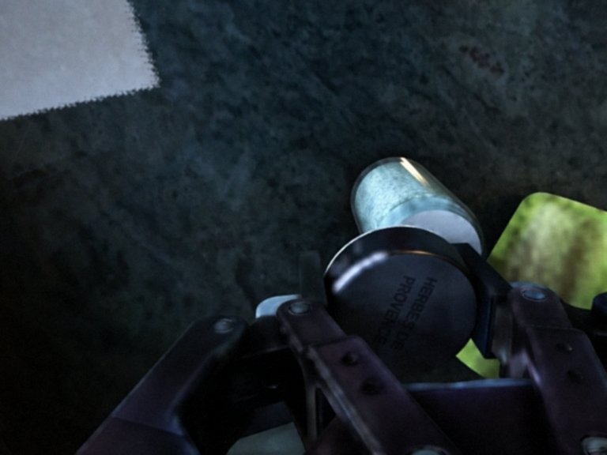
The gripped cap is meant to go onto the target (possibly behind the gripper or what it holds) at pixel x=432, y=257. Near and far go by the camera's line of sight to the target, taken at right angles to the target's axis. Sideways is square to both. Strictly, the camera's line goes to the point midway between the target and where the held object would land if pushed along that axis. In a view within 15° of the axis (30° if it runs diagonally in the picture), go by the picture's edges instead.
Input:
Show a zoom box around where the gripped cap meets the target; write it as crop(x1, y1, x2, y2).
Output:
crop(220, 80, 580, 440)
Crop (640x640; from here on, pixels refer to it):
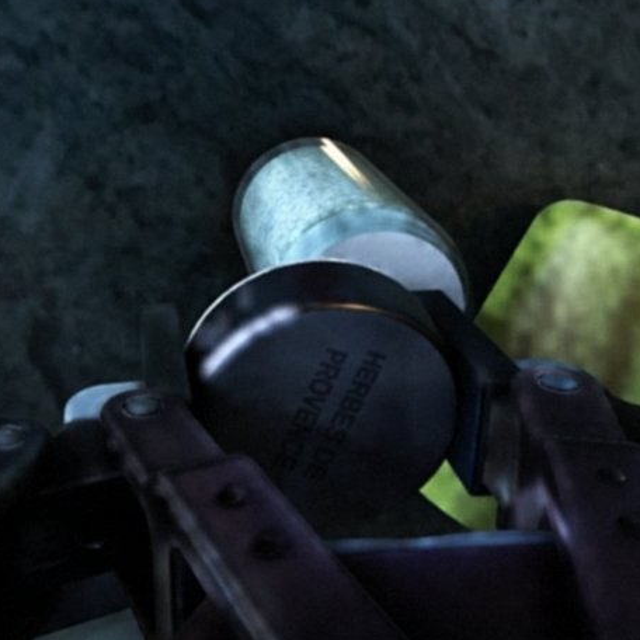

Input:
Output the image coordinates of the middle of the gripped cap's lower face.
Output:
(308, 374)

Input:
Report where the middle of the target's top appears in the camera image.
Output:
(377, 316)

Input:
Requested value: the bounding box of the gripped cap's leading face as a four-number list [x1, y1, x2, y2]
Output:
[179, 257, 438, 479]

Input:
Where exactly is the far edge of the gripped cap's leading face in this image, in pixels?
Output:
(362, 465)

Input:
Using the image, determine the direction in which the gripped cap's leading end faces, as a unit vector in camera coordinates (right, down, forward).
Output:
[-0.02, -0.43, 0.90]

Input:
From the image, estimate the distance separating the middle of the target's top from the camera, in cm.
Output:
19.1 cm

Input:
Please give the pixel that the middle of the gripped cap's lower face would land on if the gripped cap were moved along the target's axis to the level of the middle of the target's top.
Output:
(280, 308)

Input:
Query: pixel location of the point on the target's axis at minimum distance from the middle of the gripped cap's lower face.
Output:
(423, 383)

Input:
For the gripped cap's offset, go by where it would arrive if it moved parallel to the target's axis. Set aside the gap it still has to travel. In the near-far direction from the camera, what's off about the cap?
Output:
It's too near the camera.

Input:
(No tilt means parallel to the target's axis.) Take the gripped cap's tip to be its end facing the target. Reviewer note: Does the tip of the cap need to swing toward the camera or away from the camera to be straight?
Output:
The tip needs to swing 6° away from the camera.

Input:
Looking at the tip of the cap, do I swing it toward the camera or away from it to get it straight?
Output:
Away
